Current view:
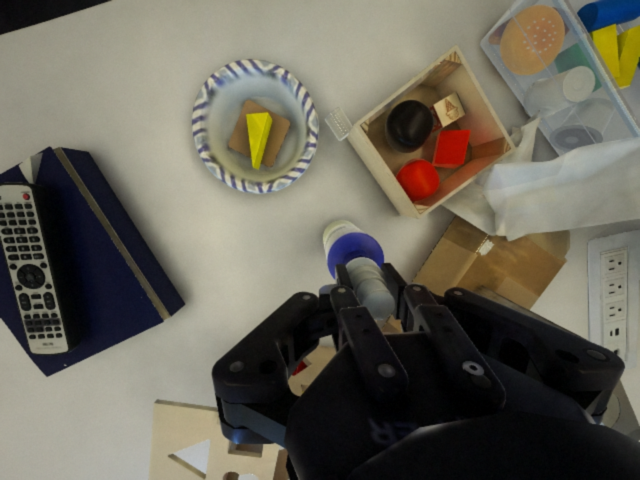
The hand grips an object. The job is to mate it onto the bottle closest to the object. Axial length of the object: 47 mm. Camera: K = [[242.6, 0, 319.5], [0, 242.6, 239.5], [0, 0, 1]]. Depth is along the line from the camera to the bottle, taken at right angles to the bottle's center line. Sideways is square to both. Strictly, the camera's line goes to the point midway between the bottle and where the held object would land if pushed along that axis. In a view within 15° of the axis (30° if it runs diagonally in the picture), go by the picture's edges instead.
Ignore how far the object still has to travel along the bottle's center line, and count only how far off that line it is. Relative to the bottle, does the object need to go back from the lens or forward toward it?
Back from the lens, 1.5 mm.

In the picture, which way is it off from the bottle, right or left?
left

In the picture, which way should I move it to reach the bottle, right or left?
right
